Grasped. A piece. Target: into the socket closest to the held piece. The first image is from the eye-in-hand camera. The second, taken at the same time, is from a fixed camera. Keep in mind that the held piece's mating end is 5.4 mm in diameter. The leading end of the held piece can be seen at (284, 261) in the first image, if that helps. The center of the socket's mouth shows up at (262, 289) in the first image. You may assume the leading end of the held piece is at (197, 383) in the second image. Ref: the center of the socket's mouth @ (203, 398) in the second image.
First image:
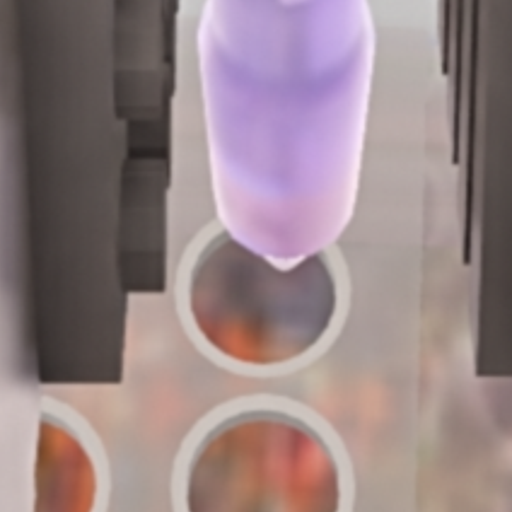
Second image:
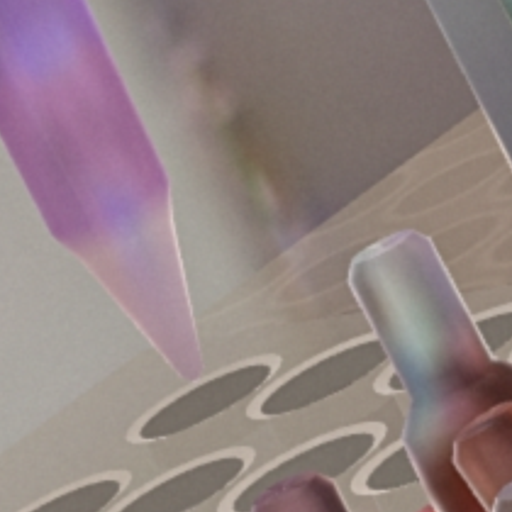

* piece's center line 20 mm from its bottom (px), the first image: (285, 170)
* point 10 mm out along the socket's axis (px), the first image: (260, 243)
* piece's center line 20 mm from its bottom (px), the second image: (87, 161)
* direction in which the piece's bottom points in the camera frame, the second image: [0.45, 0.86, 0.23]
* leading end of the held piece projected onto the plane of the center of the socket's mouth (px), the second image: (201, 390)
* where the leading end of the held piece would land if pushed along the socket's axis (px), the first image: (284, 265)
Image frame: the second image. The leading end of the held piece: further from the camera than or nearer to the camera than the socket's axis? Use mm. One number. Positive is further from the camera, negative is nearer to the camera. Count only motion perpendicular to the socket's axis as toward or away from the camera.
3
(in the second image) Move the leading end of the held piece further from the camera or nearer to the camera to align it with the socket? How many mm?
3 mm nearer
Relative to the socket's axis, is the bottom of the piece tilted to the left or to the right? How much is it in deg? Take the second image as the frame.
1° left
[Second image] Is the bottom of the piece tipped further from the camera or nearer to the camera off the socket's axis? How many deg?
1° further
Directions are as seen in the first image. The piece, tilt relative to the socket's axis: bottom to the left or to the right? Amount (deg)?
1° left
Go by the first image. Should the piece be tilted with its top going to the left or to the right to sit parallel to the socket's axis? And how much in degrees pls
1° left
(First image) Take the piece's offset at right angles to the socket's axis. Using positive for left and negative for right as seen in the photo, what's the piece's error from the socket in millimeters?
-2 mm
